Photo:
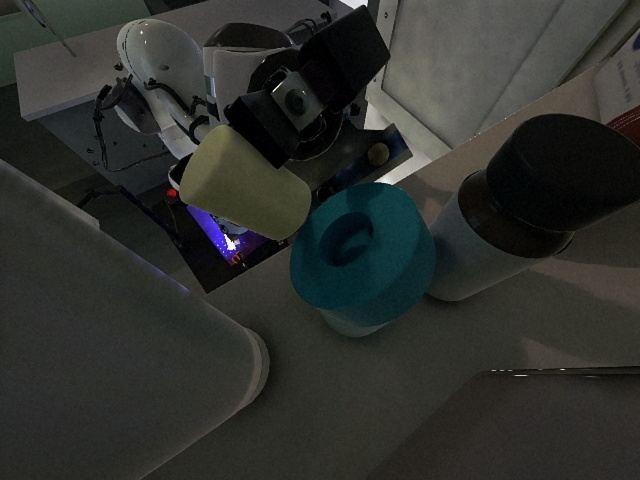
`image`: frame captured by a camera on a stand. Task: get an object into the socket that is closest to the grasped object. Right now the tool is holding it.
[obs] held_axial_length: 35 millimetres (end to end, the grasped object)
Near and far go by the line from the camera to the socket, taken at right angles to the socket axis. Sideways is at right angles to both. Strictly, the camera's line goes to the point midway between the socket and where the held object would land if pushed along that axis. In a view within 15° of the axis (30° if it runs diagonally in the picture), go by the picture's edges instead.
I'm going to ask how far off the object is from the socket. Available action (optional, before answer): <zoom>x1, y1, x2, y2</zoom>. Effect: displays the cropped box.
<zoom>150, 80, 460, 390</zoom>
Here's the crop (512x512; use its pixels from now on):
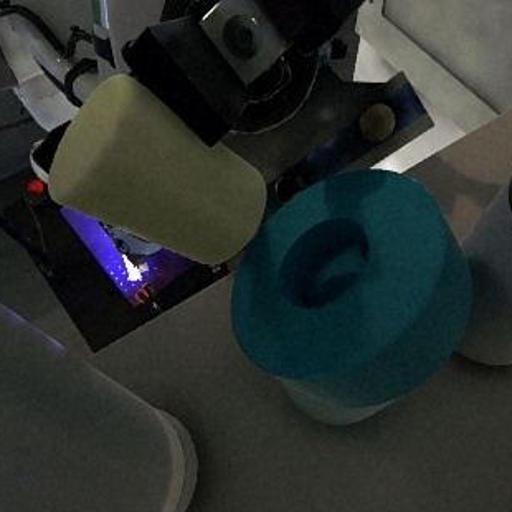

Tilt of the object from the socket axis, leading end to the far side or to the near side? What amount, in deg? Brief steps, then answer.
If it were straight, the object would be seen about 61° from end-on
It's seen about 54° from end-on
Its back end leans 61 - 54 = 7° to the near side, so its leading end points to the far side
So: far side, 7 degrees

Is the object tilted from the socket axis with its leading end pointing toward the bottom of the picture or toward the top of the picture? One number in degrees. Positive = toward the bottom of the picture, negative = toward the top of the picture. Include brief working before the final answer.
Leading end at (228, 216)
30 mm back along its center line: (111, 144)
If it were straight, that would be at (122, 120)
The difference has a component of 23.4 px toward the bottom of the picture
At about 5.48 px/mm, that's 23.4 / 5.48 = 4.3 mm
Its back end leans asin(4.3 / 30) = 8° that way, so its leading end points toward the top of the picture
So: -8

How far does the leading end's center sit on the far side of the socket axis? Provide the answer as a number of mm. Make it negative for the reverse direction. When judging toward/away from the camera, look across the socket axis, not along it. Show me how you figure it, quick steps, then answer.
Leading end at (228, 216), socket at (320, 260)
Gap along the axis ≈ 26.8 mm
Pushed straight in, it lands at (291, 273)
Its miss has a component of 12.1 px to the far side
Scale that way ≈ 2.49 px/mm
Offset = 12.1 / 2.49 = 4.9 mm
So: 4.9

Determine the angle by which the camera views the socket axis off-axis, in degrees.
46 degrees

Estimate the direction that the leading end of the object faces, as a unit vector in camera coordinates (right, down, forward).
[0.60, 0.34, 0.72]
